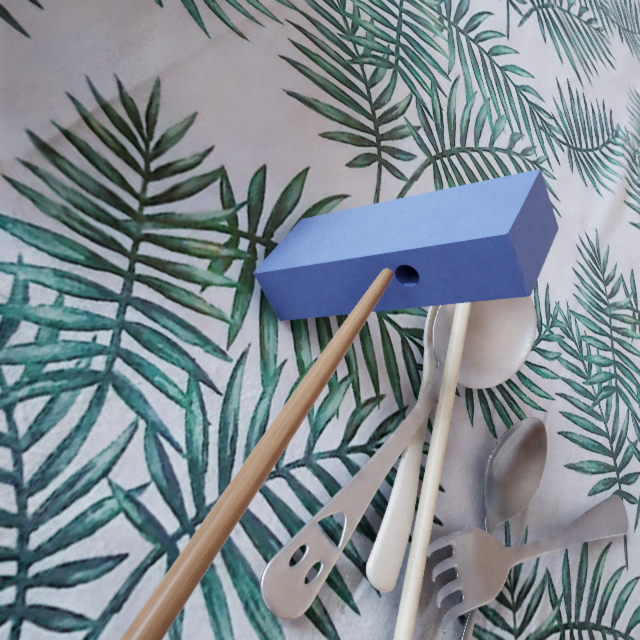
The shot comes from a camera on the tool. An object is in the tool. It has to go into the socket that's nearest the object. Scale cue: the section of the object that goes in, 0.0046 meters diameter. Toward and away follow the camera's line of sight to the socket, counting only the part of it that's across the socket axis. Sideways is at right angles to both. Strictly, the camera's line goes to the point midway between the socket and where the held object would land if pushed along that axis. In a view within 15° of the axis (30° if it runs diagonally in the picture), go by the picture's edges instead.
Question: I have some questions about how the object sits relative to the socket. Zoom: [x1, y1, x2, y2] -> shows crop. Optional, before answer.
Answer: [350, 210, 460, 320]
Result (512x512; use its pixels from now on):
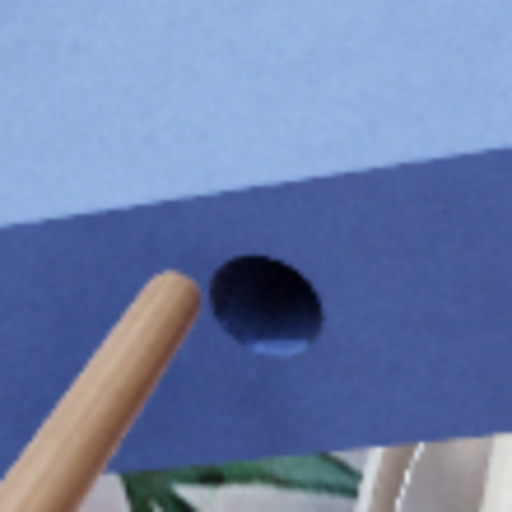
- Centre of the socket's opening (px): (266, 306)
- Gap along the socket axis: 3.9 mm
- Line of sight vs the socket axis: 42 degrees

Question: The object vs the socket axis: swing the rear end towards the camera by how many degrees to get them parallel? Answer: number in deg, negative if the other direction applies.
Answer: -4

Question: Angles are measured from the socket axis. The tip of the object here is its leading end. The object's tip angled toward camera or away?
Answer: away

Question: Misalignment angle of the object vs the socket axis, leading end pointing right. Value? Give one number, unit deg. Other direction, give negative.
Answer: 0

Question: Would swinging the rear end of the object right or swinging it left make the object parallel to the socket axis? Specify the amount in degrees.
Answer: 0 degrees

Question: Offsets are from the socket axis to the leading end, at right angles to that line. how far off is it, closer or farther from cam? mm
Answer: closer, 0.6 mm

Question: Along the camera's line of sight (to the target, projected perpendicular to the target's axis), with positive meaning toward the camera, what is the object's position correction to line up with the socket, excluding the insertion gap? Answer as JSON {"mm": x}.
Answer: {"mm": -0.6}
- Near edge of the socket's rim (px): (292, 267)
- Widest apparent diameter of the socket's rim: 122 px
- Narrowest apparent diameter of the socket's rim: 91 px
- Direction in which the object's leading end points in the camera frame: [0.41, -0.56, 0.72]
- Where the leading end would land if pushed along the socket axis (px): (202, 255)
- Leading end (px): (178, 291)
